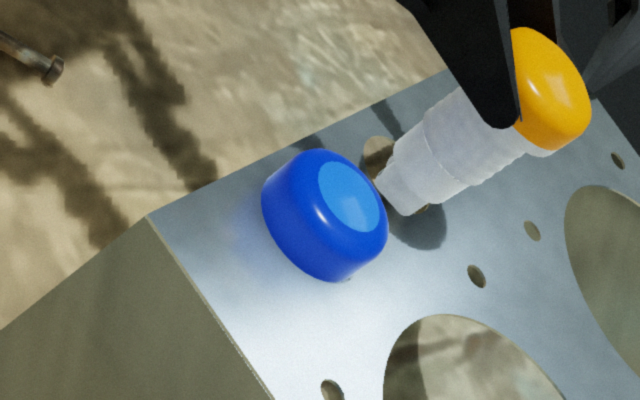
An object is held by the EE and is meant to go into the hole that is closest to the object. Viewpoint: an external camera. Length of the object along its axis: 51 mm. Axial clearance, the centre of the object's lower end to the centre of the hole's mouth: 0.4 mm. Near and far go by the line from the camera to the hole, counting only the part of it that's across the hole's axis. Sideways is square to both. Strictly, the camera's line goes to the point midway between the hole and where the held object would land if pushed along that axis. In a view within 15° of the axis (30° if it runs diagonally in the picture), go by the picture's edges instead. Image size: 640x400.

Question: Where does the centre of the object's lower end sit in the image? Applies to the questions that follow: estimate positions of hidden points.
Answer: (394, 189)

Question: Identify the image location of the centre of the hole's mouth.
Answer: (397, 174)

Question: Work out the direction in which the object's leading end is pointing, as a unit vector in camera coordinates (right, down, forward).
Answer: [-0.66, 0.49, 0.57]

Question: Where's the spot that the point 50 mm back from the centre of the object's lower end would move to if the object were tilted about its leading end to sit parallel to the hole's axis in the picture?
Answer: (556, 68)

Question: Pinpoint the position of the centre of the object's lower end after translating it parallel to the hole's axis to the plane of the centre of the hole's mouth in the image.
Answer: (393, 190)

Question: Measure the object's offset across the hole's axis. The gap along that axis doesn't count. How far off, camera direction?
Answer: 6 mm too close to the camera.

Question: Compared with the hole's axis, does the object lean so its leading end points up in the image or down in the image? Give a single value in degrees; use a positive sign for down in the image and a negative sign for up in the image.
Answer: -1

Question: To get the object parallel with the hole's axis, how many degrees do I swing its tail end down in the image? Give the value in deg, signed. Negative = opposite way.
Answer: -1

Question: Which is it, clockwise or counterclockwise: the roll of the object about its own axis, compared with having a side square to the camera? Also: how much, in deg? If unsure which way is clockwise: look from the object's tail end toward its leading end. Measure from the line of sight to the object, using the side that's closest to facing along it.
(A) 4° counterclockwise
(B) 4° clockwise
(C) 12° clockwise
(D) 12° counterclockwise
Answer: D

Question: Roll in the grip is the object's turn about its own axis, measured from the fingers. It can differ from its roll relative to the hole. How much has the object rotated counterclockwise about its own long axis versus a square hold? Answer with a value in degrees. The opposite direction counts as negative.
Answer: 10

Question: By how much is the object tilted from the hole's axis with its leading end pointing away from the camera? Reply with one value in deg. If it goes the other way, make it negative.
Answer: 1
